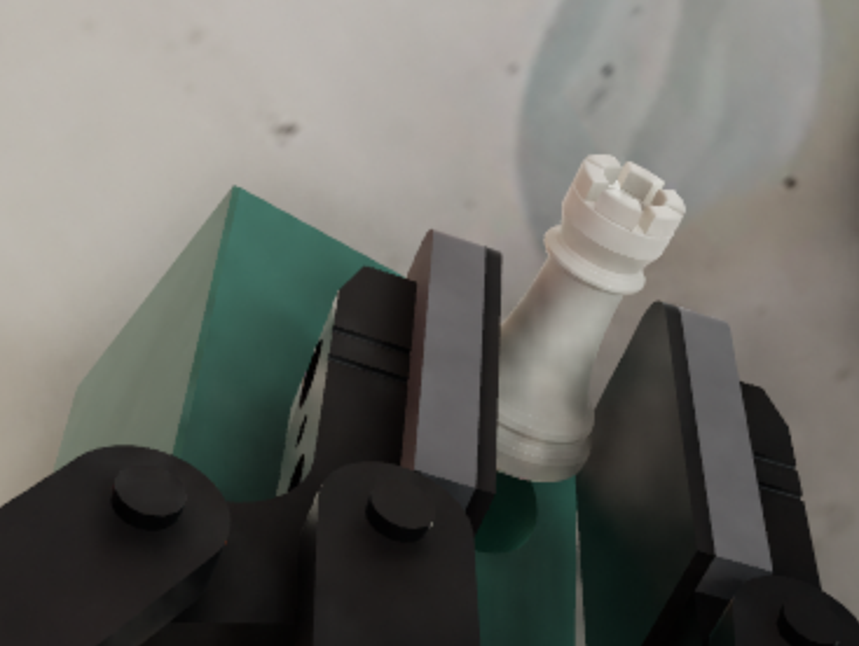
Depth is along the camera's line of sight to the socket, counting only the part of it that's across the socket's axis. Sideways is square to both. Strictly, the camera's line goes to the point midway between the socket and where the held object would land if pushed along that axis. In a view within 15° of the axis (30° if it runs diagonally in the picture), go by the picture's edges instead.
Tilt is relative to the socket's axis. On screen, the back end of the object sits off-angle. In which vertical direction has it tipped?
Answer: Up

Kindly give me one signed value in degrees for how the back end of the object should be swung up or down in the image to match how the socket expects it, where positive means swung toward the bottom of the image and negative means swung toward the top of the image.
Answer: +14.4°

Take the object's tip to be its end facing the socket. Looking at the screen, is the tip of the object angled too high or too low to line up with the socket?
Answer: Too low

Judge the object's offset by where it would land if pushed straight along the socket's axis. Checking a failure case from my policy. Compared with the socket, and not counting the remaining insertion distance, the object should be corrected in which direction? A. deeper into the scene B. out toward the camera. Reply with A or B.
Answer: A

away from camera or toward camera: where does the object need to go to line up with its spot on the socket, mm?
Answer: away from camera, 3 mm
